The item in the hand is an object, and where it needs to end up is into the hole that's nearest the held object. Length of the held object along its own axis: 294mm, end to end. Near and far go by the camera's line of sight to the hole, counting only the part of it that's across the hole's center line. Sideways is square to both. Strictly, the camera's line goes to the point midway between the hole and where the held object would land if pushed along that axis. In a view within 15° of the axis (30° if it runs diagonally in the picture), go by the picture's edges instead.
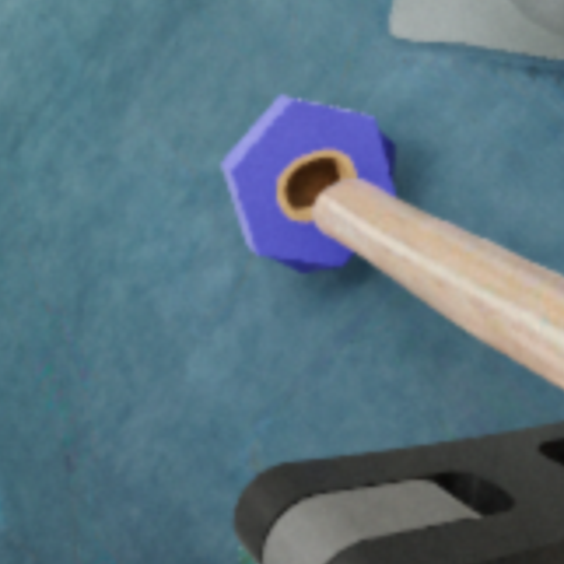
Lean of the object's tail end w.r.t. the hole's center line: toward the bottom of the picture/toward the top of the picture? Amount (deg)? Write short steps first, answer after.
Leading end at (343,206)
50 mm back along its center line: (397,238)
If it were straight, that would be at (398,237)
The difference has a component of 1.5 px toward the bottom of the picture
At about 2.92 px/mm, that's 1.5 / 2.92 = 0.5 mm
Its tail end leans asin(0.5 / 50) = 1° that way, so its leading end points toward the top of the picture
Answer: Down, 1°
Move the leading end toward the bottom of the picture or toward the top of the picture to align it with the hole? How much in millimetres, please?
Up, 2.0 mm
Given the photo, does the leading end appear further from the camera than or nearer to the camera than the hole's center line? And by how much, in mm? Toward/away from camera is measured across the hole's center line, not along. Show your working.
Leading end at (343,206), hole at (317,186)
Gap along the axis ≈ 18.9 mm
Pushed straight in, it lands at (326,196)
Its miss has a component of 13.1 px further from the camera
Scale that way ≈ 2.22 px/mm
Offset = 13.1 / 2.22 = 5.9 mm
Answer: Further, 5.9 mm
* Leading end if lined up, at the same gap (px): (334,195)
